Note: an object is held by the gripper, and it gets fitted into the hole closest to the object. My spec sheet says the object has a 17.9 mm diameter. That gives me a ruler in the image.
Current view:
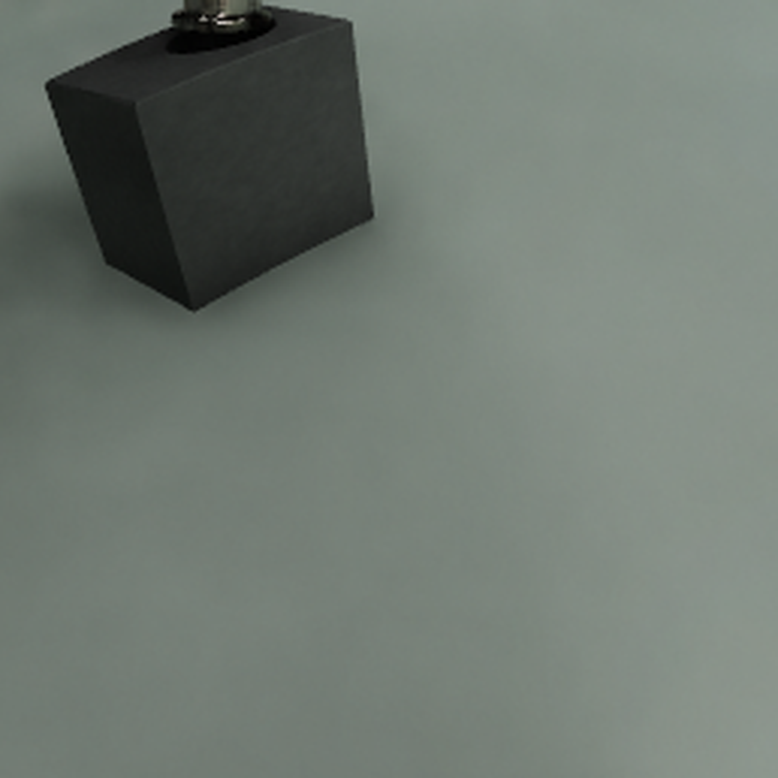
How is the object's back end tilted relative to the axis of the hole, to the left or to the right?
right
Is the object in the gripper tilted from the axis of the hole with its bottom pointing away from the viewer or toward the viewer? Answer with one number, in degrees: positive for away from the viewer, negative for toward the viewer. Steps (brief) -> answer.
If it were straight, the object would be seen about 74° from end-on
It's seen about 79° from end-on
Its back end leans 79 - 74 = 5° away from the viewer, so its bottom points toward the viewer
Final answer: -5
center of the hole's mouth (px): [220, 34]
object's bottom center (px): [219, 24]
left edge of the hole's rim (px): [164, 48]
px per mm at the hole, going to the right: 5.5
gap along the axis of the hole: 2.8 mm
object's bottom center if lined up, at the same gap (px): [217, 22]
